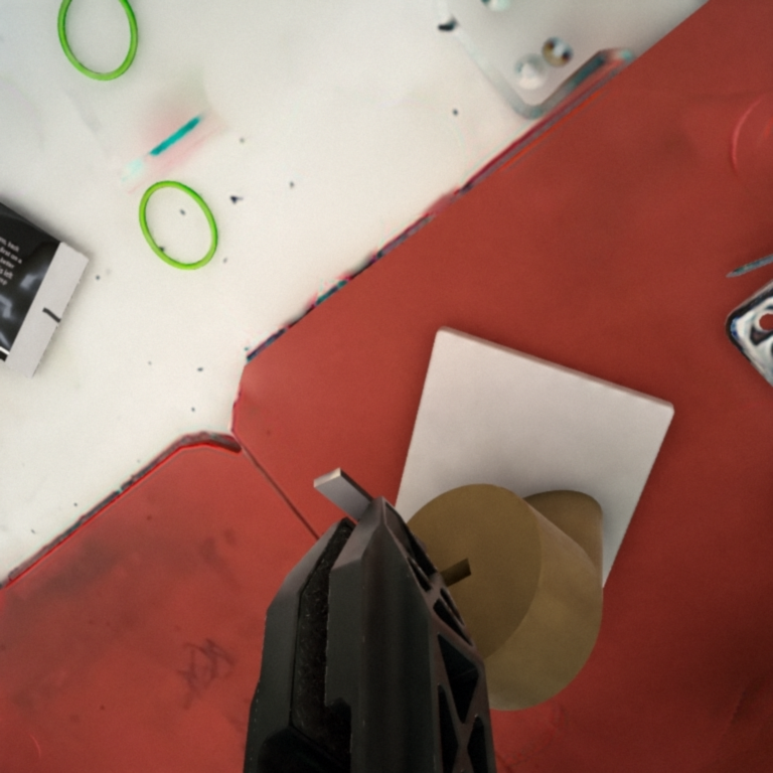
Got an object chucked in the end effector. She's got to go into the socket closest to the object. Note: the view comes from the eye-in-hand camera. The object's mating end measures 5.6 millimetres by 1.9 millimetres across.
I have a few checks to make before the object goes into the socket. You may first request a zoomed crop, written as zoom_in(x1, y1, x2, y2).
zoom_in(310, 440, 520, 650)
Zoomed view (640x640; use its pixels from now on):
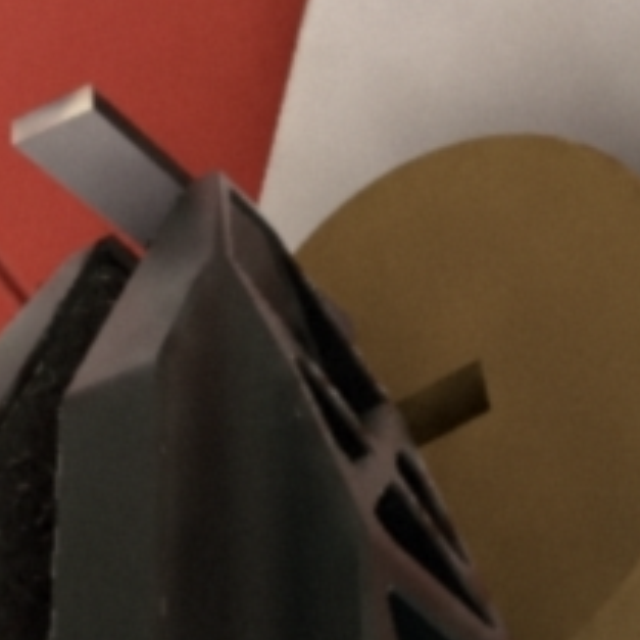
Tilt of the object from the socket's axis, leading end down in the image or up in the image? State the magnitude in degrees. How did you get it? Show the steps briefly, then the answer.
Leading end at (326, 343)
30 mm back along its center line: (66, 119)
If it were straight, that would be at (41, 158)
The difference has a component of 46.2 px up in the image
At about 16.15 px/mm, that's 46.2 / 16.15 = 2.9 mm
Its tail end leans asin(2.9 / 30) = 6° that way, so its leading end points down in the image
Answer: 6 degrees down
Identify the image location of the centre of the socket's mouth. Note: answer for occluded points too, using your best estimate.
(439, 408)
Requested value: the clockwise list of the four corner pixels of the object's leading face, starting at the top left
(297, 345), (352, 319), (355, 341), (299, 367)
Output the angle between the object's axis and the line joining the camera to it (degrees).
45
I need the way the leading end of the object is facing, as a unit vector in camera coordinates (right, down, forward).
[0.56, 0.58, 0.59]
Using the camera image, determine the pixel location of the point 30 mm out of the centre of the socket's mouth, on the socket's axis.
(180, 239)
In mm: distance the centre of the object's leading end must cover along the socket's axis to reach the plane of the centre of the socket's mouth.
13.7 mm
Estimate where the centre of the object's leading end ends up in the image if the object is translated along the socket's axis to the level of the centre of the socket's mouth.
(438, 415)
